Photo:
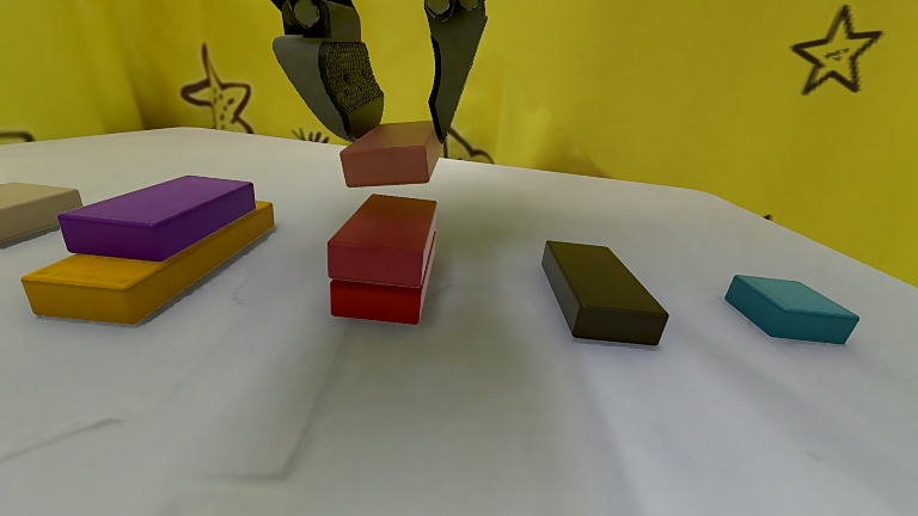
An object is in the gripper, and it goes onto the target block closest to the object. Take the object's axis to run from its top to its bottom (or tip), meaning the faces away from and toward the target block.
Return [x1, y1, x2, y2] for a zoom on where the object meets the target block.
[250, 60, 450, 260]
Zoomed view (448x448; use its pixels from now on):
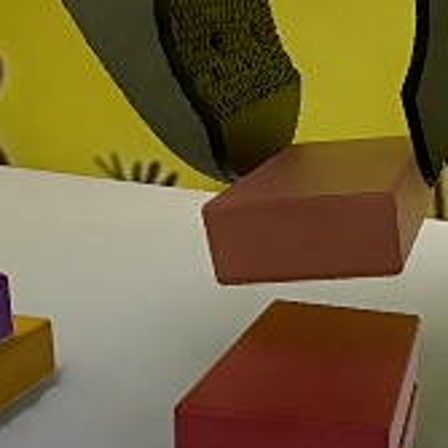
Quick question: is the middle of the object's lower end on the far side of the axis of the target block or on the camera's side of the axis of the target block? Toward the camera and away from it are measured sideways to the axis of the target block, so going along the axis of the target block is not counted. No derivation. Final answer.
far side
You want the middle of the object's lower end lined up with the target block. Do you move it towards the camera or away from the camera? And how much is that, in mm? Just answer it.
24 mm towards
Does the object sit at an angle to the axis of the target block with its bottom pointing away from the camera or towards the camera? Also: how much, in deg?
2° away
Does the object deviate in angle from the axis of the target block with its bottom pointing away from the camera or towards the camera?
away
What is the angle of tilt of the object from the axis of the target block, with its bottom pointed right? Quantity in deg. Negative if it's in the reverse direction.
11
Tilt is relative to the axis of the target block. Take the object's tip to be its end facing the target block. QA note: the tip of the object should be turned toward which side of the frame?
Left
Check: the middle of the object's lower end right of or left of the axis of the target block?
right
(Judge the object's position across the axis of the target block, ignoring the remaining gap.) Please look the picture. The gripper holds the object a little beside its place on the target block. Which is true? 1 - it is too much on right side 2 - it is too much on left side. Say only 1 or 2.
1
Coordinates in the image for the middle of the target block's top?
[320, 350]
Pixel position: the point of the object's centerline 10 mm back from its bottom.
[335, 179]
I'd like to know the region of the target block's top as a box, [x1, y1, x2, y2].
[166, 296, 423, 430]
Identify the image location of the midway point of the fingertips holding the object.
[351, 202]
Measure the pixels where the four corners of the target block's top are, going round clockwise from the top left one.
[271, 296], [423, 313], [391, 430], [166, 406]
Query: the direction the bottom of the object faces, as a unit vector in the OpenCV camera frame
[0.07, 0.88, 0.46]
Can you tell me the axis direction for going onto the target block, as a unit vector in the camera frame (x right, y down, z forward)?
[-0.11, 0.91, 0.40]
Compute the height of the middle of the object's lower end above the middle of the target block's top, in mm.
15
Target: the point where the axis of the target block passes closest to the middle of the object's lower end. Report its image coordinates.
[323, 262]
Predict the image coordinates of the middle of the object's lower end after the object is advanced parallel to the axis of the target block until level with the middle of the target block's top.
[338, 312]
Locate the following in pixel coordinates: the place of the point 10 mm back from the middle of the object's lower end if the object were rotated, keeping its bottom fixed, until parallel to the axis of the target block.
[345, 178]
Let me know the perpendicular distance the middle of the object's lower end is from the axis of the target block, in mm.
24
